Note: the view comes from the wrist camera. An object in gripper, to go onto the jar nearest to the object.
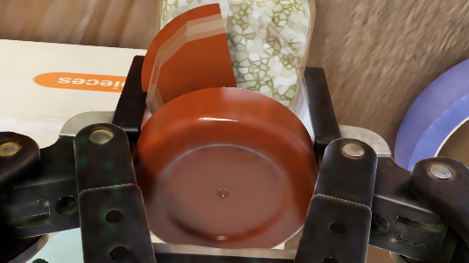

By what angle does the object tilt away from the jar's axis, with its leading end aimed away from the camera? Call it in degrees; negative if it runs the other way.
-3.7

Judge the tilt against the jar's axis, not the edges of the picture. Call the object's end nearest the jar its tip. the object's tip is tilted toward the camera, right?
yes

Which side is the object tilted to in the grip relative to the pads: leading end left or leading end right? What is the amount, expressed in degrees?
0.3 degrees right

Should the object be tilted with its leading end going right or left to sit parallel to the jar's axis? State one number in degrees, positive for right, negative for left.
0.4

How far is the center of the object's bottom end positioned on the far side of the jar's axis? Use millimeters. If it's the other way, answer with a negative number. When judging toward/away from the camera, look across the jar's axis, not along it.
15.6

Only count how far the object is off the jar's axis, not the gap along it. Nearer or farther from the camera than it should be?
farther
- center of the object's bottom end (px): (224, 162)
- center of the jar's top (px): (226, 102)
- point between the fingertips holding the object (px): (227, 85)
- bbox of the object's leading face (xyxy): [134, 86, 314, 226]
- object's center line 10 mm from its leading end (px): (223, 189)
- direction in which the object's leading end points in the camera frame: [0.00, -0.56, 0.83]
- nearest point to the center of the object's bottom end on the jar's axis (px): (226, 108)
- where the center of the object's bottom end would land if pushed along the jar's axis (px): (224, 156)
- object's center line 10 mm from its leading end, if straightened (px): (223, 187)
